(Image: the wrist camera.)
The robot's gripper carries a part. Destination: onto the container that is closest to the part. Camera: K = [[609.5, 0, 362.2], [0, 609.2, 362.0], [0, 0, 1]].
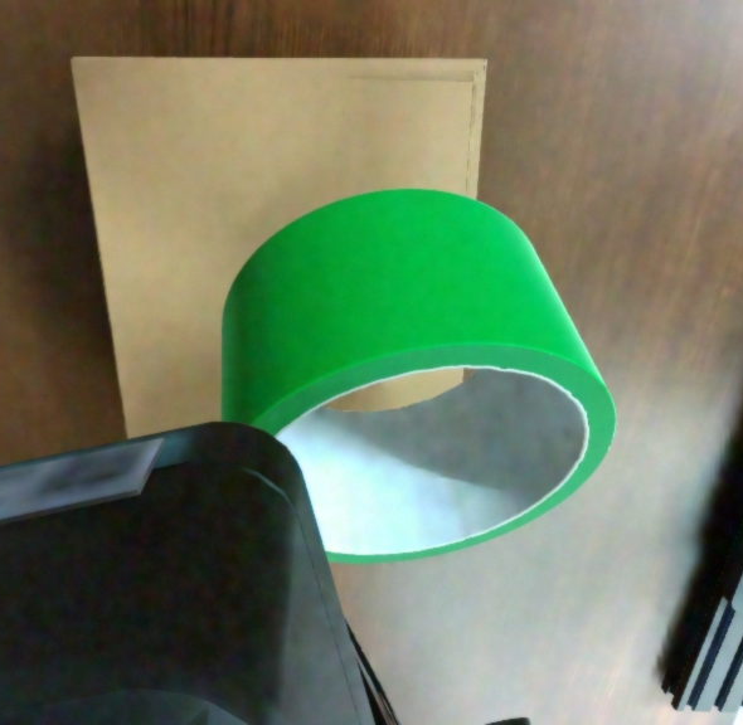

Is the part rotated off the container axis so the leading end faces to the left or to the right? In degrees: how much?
5° left
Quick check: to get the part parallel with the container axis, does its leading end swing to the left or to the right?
right
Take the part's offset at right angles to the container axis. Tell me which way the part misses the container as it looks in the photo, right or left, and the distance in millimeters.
Right, 30.4 millimeters
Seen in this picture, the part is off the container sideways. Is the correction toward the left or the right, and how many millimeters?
Toward the left, 30.4 mm
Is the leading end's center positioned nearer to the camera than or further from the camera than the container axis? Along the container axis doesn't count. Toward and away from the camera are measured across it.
nearer
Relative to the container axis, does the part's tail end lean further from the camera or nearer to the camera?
further
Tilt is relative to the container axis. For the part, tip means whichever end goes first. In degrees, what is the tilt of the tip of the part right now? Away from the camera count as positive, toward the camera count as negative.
-27°
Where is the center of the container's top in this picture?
(292, 341)
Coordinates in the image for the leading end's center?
(386, 328)
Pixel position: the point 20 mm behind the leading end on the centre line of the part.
(399, 382)
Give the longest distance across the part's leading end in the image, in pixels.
324
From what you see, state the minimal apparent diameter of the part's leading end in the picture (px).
228
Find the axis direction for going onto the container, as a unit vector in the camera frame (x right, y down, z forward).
[-0.06, -0.36, 0.93]
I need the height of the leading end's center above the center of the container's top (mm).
58.5
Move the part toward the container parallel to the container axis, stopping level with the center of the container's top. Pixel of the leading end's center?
(371, 279)
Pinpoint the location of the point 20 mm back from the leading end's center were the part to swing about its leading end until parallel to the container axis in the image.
(393, 352)
